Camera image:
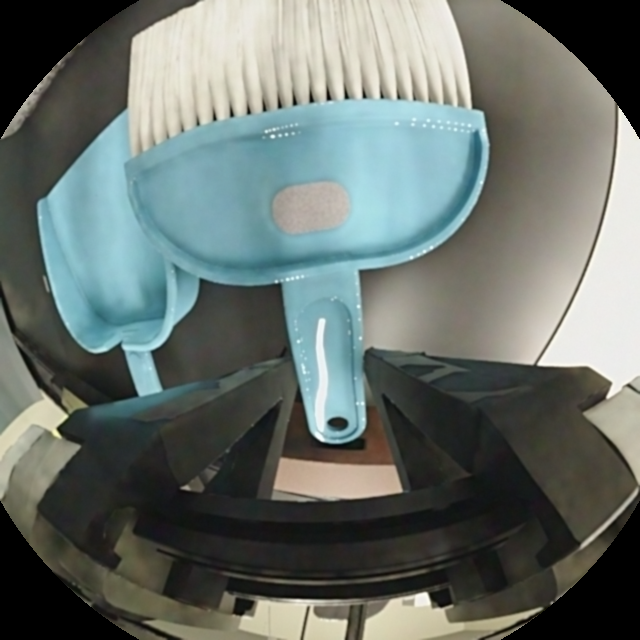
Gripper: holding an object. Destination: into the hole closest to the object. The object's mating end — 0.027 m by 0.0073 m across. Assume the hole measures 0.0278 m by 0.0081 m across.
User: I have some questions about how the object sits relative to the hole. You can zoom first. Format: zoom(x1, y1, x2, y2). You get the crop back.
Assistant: zoom(220, 270, 450, 500)
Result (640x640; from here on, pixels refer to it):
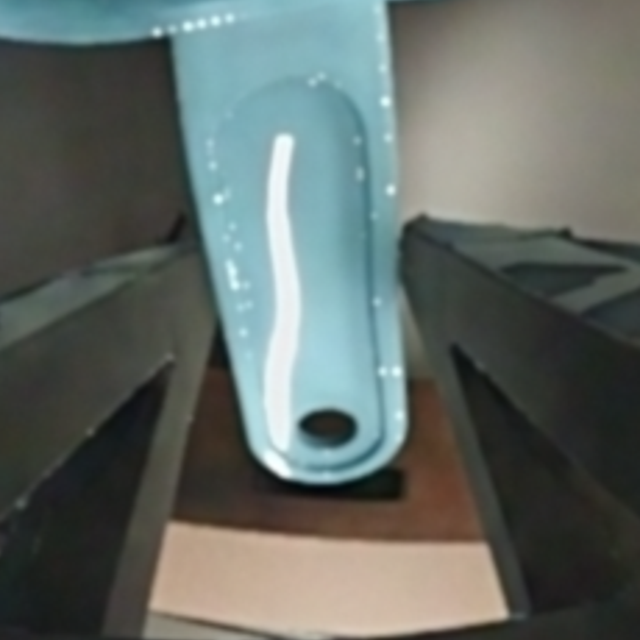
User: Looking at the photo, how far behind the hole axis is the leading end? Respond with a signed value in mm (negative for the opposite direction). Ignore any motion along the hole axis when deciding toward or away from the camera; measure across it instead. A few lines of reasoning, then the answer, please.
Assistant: Leading end at (329, 469), hole at (330, 482)
Gap along the axis ≈ 7.0 mm
Pushed straight in, it lands at (330, 489)
Its miss has a component of 7.2 px toward the viewer
Scale that way ≈ 4.26 px/mm
Offset = 7.2 / 4.26 = 1.7 mm
So: -1.7
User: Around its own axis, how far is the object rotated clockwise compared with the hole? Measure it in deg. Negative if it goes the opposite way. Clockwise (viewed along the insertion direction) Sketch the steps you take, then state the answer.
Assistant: Across its leading end, its midline runs from (296, 472) to (363, 467)
Matched to the hole, that would run from (296, 468) to (363, 471)
So it's rolled about 9° anticlockwise
So: -9
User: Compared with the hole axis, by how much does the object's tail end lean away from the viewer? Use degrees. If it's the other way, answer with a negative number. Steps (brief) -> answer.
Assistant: Leading end at (329, 469)
50 mm back along its center line: (308, 250)
If it were straight, that would be at (317, 265)
The difference has a component of 16.2 px away from the viewer
At about 4.58 px/mm, that's 16.2 / 4.58 = 3.5 mm
Its tail end leans asin(3.5 / 50) = 4° that way, so its leading end points toward the viewer
So: 4
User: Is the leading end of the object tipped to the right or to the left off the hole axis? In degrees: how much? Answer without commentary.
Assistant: 1° right
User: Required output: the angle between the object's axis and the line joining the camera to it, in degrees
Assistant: 37
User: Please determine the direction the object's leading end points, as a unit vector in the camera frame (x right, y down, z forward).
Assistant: [0.10, 0.90, 0.43]
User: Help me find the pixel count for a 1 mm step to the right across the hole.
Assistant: 5.2
